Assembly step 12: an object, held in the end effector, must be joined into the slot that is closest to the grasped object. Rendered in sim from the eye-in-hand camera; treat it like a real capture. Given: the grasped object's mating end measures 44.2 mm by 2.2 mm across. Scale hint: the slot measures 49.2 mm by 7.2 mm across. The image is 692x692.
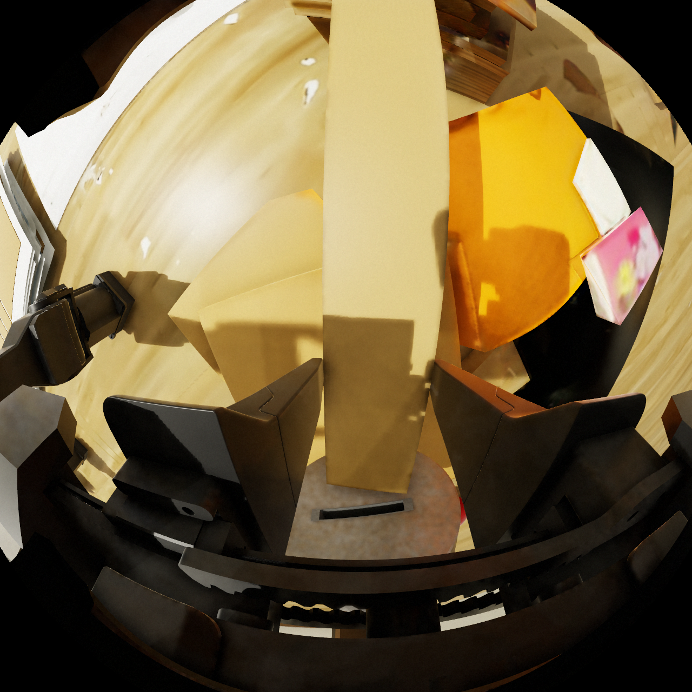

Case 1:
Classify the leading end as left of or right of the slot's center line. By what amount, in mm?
7 mm right
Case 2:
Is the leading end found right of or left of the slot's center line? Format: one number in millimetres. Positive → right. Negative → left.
7
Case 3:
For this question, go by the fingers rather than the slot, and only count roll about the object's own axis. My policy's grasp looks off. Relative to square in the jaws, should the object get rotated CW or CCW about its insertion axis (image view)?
CCW
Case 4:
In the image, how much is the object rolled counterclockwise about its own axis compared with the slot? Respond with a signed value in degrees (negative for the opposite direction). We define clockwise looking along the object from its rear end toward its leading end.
-9.8
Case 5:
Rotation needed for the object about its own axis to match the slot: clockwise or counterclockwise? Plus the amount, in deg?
9.8° counterclockwise
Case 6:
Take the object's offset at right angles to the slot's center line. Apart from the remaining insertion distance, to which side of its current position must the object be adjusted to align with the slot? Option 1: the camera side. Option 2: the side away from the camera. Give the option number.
1
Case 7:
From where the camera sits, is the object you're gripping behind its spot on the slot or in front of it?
Behind
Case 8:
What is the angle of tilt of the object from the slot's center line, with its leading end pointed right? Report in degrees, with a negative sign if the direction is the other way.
-14.7
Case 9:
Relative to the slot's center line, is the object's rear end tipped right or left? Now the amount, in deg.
14.7° right
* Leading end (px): (366,489)
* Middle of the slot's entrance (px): (360,511)
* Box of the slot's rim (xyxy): [318, 500, 404, 519]
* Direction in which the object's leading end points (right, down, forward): [-0.02, 0.92, 0.38]
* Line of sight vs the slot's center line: 31.9°
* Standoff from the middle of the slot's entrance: 14 mm
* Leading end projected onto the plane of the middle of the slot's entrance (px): (370,501)
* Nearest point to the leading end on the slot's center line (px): (355,498)
